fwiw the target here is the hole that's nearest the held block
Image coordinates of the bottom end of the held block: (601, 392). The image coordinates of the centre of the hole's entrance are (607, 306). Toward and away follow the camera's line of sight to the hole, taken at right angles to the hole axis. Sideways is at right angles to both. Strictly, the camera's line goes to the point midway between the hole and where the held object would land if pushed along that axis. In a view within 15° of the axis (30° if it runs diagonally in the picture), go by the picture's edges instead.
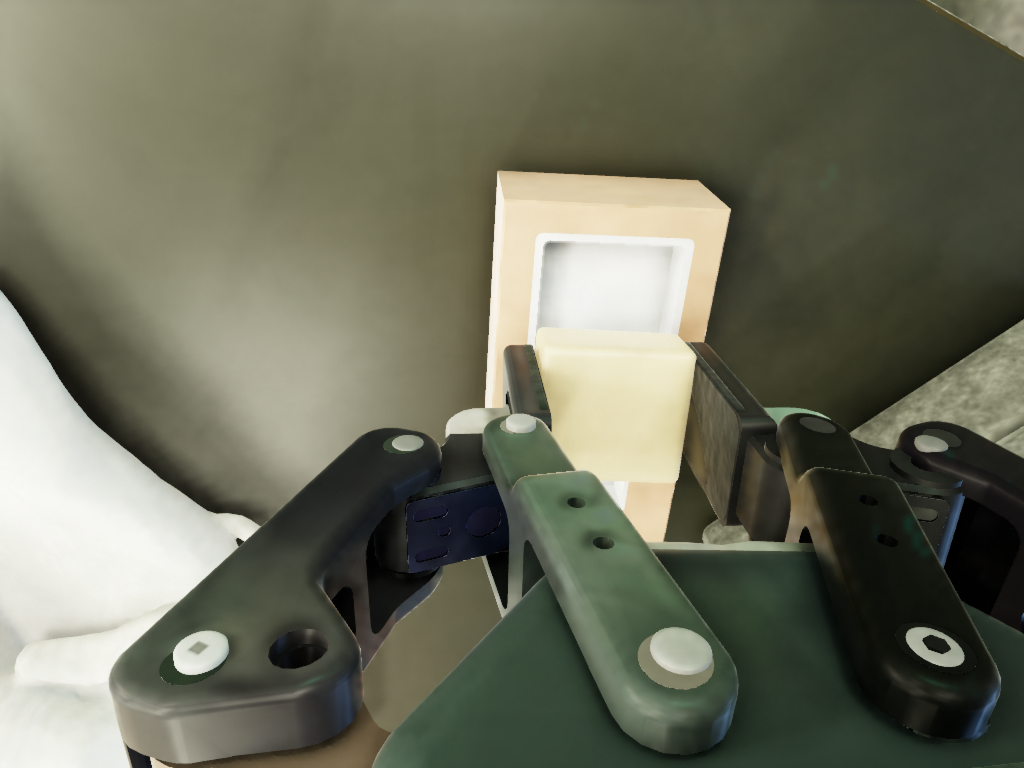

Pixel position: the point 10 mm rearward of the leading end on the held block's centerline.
(608, 408)
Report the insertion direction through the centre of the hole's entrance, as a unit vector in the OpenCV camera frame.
[-0.07, -0.48, 0.88]
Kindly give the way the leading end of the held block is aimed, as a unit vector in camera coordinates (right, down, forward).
[-0.06, -0.34, 0.94]
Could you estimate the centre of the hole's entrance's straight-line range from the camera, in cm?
18.5 cm
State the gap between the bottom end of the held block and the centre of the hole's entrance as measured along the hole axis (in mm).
17 mm
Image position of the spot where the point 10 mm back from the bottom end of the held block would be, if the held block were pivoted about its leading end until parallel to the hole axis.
(608, 414)
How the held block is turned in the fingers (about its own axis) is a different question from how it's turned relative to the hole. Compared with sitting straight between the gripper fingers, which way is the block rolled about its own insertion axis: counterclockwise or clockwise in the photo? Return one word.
clockwise
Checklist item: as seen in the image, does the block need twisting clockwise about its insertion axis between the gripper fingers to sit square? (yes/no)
No
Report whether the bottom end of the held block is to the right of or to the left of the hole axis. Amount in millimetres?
left, 9 mm
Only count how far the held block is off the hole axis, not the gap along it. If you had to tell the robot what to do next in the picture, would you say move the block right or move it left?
I'd say move it right.
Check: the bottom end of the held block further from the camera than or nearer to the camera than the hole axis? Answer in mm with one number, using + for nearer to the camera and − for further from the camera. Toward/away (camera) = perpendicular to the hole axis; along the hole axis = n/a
-12
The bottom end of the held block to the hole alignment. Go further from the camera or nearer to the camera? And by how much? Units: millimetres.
nearer, 12 mm
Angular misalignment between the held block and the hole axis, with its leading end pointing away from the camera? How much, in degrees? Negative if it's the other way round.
8.5
